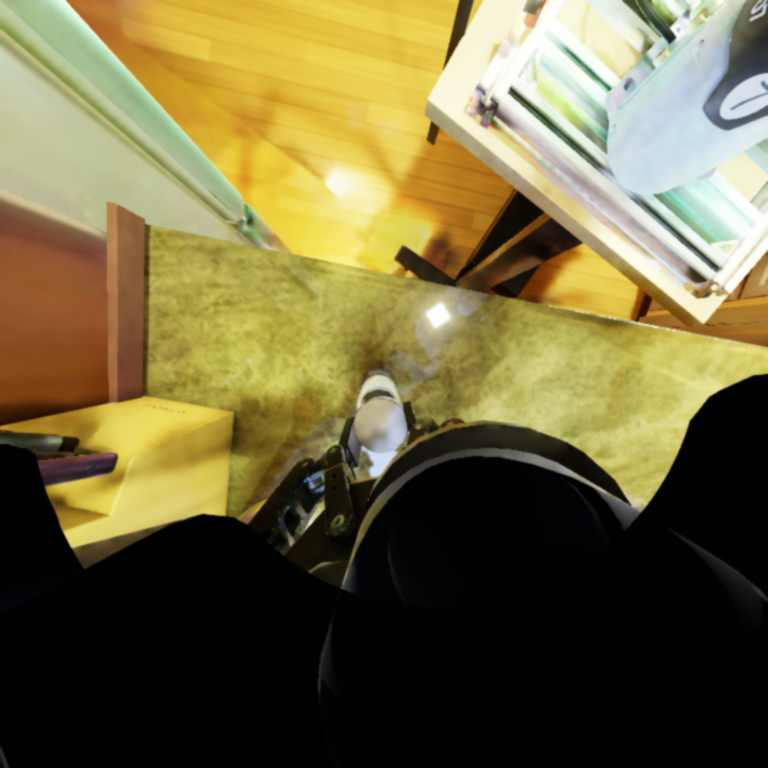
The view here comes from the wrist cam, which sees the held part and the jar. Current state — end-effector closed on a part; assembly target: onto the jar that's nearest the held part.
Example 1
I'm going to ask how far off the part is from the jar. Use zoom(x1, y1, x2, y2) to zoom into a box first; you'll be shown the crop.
zoom(330, 380, 440, 490)
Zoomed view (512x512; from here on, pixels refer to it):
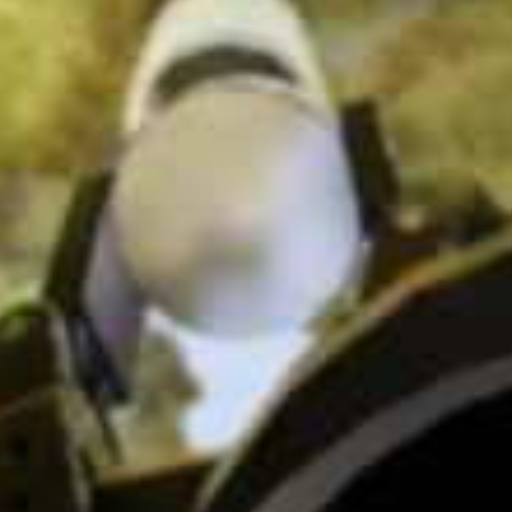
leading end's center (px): [244, 198]
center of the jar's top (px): [226, 136]
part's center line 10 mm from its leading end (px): [236, 210]
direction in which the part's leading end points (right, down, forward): [0.14, -0.02, 0.99]
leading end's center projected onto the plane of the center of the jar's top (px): [243, 176]
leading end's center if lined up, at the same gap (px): [226, 156]
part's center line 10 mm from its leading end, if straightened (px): [246, 218]
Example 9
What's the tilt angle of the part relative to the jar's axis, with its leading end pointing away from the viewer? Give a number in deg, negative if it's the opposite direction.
+8
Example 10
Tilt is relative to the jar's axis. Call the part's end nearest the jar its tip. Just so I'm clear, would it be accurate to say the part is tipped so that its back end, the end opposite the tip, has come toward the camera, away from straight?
Yes
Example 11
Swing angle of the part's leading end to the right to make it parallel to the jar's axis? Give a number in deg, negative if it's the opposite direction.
-9
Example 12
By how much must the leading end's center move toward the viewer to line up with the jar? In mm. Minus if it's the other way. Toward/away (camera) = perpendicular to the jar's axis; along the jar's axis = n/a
+8.1
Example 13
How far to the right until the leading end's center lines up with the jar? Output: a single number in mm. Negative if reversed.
-3.0
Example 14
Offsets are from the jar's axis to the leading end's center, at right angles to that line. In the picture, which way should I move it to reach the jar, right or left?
left
